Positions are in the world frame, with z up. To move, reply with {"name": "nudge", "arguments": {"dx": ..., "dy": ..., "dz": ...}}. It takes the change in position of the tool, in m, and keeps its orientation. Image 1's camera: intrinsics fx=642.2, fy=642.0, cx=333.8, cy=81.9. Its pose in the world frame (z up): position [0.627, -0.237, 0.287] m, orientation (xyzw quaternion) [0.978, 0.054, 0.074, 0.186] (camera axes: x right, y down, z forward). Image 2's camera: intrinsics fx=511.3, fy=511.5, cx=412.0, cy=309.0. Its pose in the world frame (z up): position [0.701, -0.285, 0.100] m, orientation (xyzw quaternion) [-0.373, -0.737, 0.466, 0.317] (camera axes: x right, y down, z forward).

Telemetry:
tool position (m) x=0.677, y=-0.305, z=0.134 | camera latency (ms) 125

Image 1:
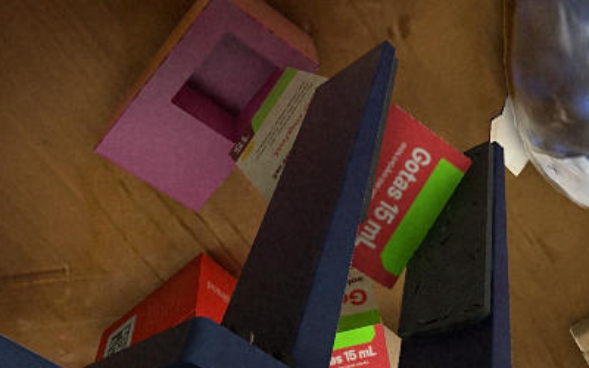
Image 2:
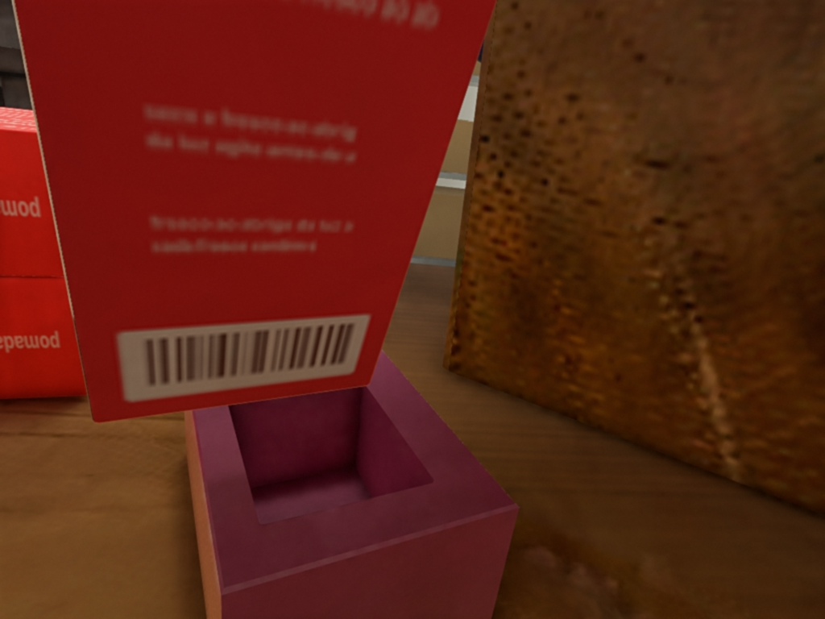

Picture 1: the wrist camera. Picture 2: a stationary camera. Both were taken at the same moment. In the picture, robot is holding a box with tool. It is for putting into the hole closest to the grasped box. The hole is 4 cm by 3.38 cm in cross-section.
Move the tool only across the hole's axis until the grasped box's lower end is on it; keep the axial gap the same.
{"name": "nudge", "arguments": {"dx": -0.024, "dy": 0.001, "dz": 0.000}}
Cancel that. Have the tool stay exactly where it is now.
{"name": "nudge", "arguments": {"dx": 0.000, "dy": 0.000, "dz": 0.000}}
